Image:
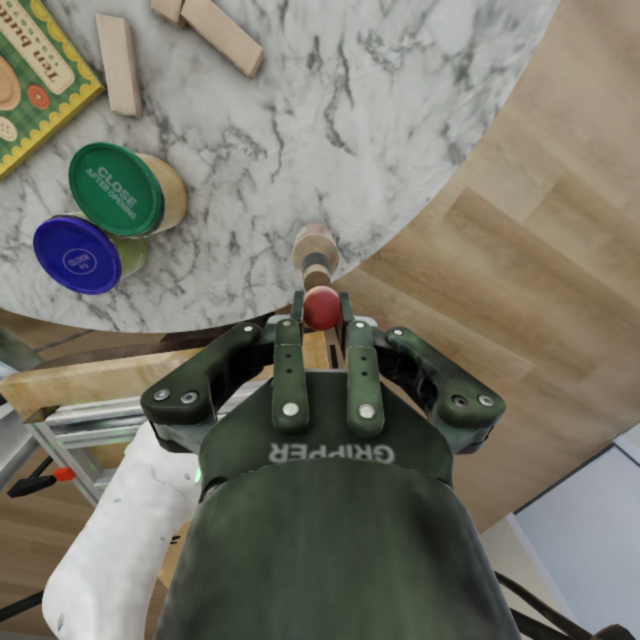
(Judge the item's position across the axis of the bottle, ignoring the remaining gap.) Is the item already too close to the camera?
No

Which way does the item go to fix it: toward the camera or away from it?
Toward the camera, 2.4 mm.

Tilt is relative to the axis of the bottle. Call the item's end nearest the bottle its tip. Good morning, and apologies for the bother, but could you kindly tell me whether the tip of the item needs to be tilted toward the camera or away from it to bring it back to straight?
Toward

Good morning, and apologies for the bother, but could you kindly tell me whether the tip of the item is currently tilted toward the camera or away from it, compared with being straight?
Away

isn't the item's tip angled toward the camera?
no

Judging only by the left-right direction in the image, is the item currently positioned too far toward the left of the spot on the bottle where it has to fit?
No
